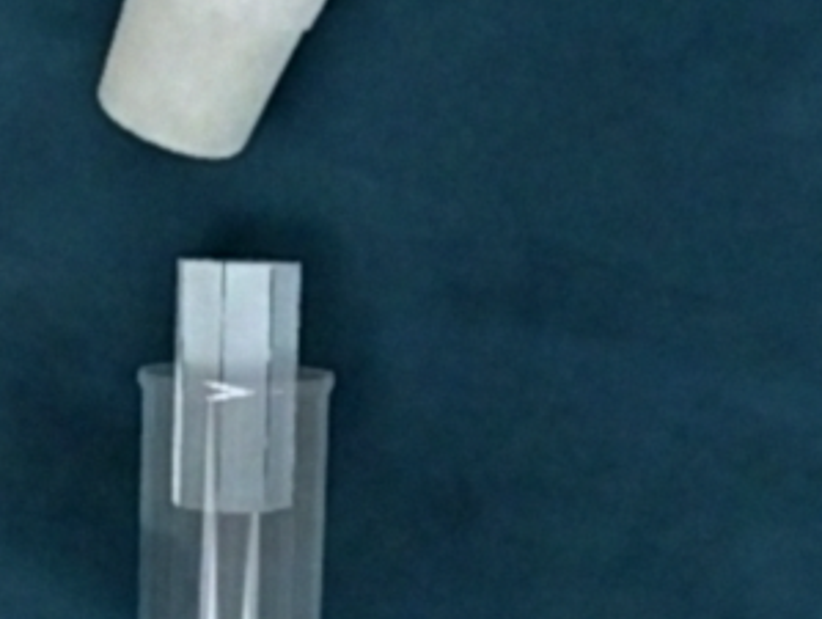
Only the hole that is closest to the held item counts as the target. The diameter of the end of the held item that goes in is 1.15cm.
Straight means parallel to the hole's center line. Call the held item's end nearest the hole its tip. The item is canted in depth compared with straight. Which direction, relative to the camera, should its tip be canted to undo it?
Toward the camera

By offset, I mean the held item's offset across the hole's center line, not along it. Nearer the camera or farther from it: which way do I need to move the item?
Nearer the camera.

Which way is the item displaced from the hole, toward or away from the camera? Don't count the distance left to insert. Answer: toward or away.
away

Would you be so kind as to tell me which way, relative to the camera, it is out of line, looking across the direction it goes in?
Away from the camera

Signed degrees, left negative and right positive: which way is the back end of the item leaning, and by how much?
+21.2°

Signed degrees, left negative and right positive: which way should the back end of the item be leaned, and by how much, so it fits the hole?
-21.2°

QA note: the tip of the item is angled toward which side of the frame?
Left

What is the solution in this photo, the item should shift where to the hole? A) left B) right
A
